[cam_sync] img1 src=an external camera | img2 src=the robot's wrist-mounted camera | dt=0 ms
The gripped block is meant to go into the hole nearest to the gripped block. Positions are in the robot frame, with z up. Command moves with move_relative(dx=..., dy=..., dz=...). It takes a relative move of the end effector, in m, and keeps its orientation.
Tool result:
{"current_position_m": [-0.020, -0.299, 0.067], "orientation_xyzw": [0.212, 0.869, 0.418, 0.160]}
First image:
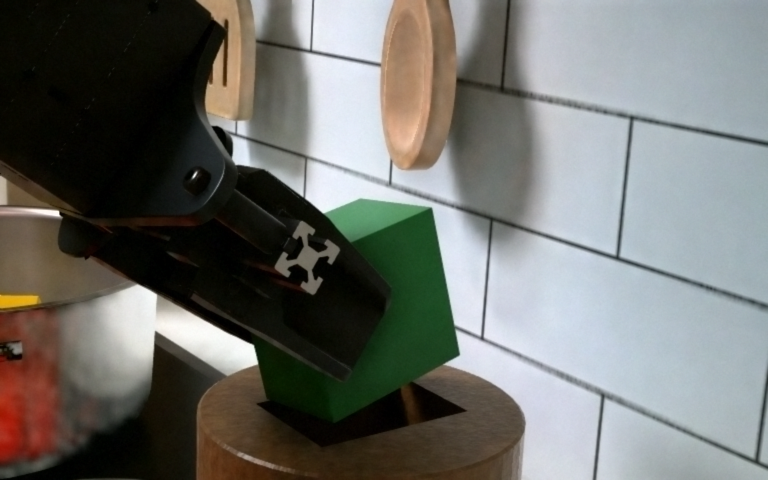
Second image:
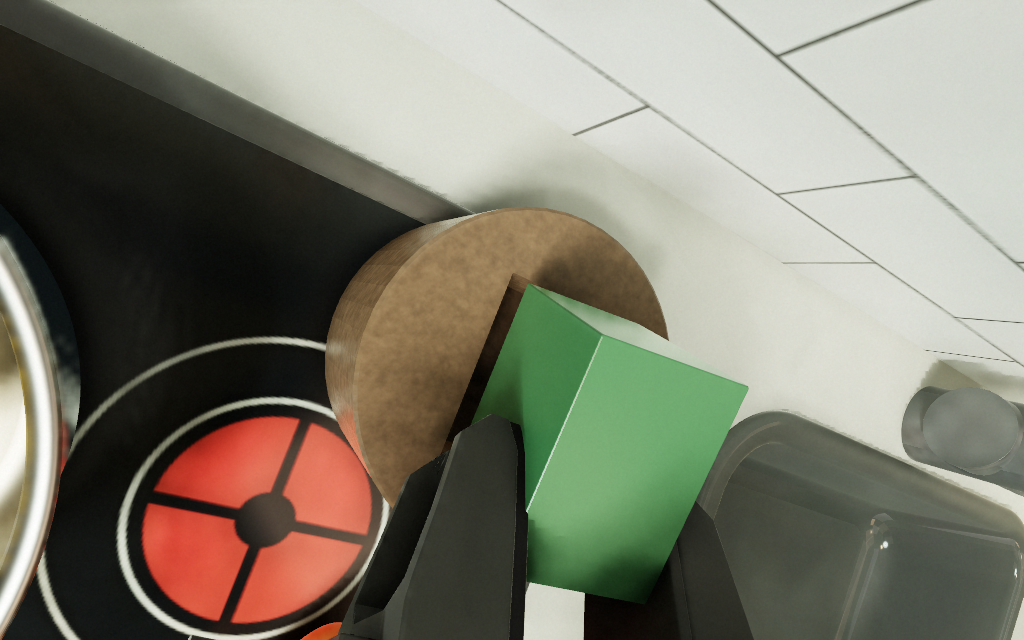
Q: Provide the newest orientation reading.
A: [0.212, 0.869, 0.418, 0.160]
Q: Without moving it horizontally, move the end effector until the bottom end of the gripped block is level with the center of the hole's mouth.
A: move_relative(dx=0.000, dy=0.000, dz=-0.007)
